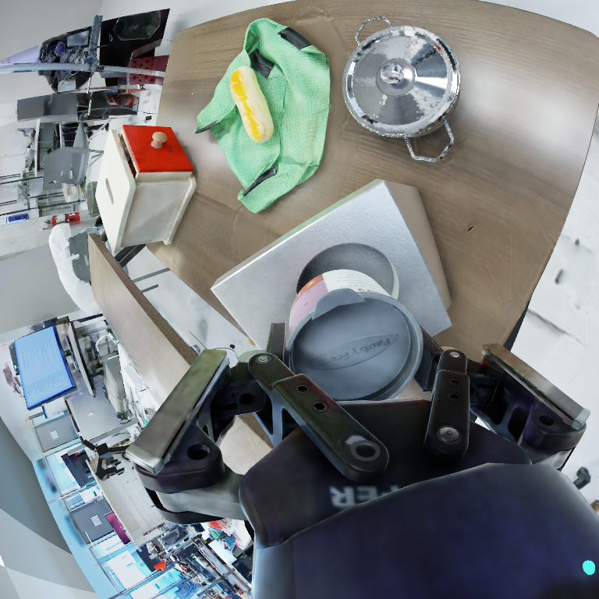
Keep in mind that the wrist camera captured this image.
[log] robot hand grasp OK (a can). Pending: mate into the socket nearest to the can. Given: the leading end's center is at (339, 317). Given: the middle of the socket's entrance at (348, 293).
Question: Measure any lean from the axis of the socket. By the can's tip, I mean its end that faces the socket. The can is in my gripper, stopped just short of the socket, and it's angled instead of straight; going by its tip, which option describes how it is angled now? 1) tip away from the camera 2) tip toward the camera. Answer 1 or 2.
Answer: 1
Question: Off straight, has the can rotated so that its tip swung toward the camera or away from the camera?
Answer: Away from the camera
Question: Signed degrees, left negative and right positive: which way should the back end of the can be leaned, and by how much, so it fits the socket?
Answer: -3°
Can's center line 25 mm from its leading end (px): (346, 335)
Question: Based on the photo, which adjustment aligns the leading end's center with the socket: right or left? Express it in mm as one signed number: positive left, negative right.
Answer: -9
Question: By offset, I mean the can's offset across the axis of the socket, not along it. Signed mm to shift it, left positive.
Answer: -9 mm
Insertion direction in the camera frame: [0.00, -0.42, 0.91]
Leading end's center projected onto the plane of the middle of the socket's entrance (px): (338, 311)
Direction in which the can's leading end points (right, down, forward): [-0.03, -0.35, 0.94]
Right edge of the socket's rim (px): (398, 279)
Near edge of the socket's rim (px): (334, 244)
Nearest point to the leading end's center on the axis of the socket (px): (350, 299)
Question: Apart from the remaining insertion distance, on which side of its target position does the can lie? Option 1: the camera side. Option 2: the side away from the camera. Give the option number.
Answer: 2
